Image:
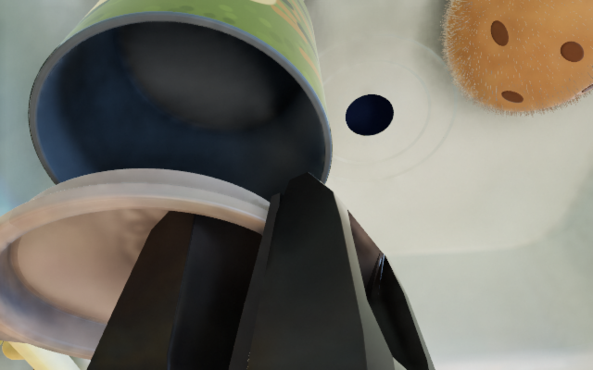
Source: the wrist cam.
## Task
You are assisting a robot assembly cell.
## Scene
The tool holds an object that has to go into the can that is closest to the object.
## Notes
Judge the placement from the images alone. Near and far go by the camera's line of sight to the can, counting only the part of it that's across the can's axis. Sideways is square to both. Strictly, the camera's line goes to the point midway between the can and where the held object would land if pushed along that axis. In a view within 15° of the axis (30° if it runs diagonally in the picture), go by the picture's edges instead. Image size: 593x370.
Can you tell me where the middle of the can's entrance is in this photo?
(187, 159)
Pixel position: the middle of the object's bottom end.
(163, 263)
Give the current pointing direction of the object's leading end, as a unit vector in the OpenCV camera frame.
[-0.10, -0.73, 0.68]
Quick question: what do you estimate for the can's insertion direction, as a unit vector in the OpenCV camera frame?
[-0.04, -0.67, 0.75]
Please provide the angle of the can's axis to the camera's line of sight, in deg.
40
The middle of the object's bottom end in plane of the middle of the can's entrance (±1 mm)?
No
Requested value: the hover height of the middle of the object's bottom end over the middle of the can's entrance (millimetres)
16.2
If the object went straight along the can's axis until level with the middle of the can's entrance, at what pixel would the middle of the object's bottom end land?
(177, 209)
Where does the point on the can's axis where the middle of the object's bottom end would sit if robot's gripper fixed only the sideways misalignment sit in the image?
(174, 212)
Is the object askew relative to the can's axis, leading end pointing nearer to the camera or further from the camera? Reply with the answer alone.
Nearer
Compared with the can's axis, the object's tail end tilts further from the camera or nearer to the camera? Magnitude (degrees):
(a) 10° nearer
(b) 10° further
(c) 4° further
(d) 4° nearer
c
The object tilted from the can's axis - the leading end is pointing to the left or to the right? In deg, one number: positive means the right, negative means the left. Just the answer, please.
-5
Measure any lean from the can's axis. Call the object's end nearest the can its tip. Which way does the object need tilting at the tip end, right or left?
Right
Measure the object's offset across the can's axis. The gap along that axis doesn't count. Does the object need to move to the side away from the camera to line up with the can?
No
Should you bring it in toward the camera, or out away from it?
In toward the camera
